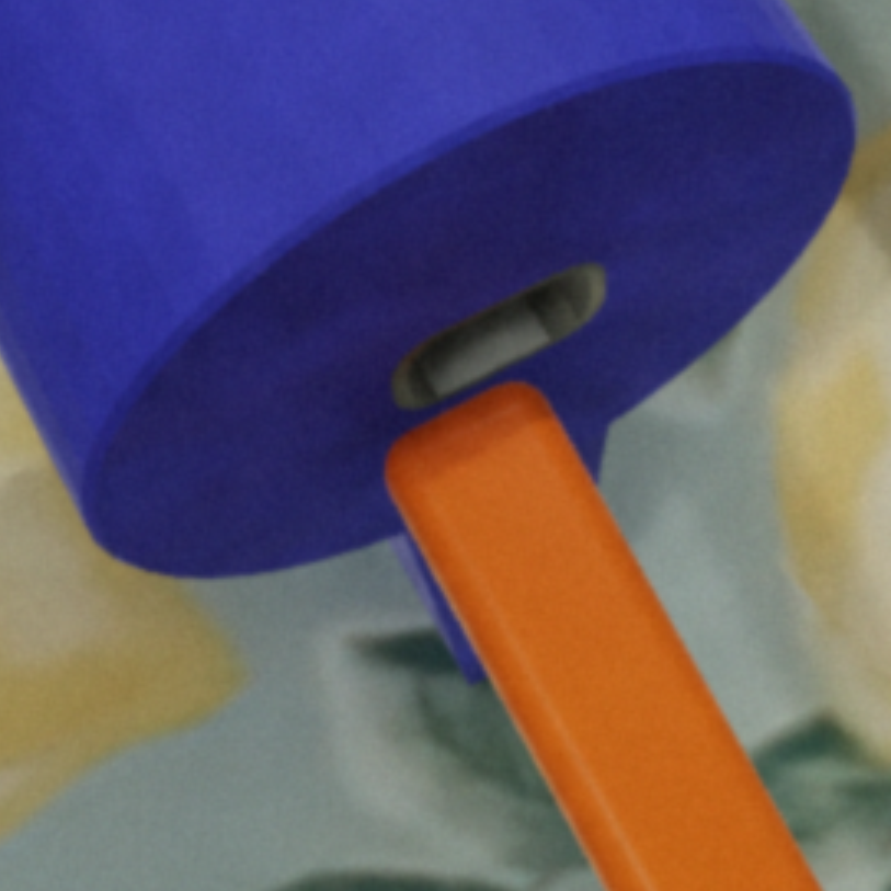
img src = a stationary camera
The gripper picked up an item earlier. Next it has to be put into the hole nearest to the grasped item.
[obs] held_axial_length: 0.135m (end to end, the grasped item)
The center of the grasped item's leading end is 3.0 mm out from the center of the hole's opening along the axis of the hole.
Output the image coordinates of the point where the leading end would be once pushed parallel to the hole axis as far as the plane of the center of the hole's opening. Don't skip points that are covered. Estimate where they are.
[428, 374]
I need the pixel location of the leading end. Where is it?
[450, 413]
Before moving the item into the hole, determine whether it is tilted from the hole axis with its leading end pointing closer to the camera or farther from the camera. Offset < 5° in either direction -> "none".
closer
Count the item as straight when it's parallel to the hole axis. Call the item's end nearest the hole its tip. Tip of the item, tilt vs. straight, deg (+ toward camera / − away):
9°
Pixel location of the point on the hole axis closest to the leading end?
[523, 374]
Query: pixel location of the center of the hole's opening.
[501, 337]
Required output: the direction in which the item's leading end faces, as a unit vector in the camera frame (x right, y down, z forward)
[-0.51, -0.84, 0.18]
